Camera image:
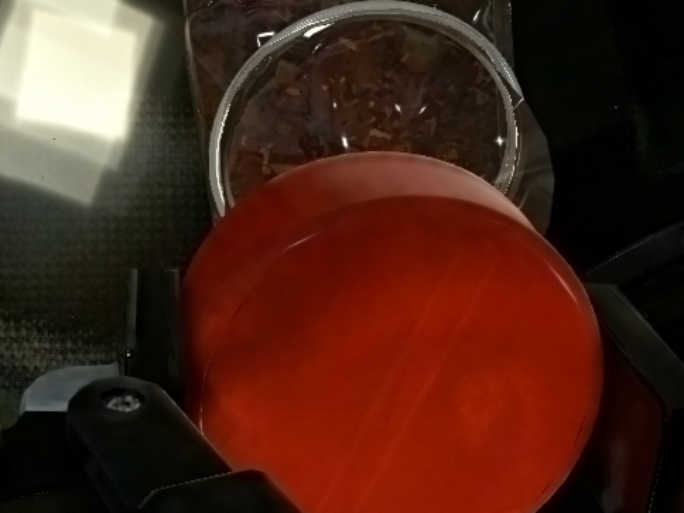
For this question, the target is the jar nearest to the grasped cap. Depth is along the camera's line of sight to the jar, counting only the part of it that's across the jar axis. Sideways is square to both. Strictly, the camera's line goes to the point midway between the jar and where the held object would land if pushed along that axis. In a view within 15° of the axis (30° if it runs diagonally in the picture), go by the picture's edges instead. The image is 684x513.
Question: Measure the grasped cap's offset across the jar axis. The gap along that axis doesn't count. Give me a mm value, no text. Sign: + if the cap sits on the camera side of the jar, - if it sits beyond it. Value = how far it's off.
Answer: -9.6

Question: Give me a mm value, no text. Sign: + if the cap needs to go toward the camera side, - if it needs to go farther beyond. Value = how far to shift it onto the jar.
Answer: 9.6

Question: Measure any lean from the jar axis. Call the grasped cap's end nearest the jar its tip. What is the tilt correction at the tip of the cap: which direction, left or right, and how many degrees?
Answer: Right, 5°

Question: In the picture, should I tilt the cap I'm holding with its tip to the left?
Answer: No

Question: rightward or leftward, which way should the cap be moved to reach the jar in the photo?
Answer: rightward

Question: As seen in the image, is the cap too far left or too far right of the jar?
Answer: Too far left

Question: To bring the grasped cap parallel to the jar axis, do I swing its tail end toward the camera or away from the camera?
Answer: Away

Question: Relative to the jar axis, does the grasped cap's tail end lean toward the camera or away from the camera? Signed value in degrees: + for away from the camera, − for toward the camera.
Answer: -5
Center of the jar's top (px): [389, 209]
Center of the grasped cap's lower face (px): [362, 332]
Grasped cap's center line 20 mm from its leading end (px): [394, 397]
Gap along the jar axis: 15.9 mm
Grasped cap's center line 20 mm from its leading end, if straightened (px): [386, 412]
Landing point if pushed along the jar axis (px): [347, 280]
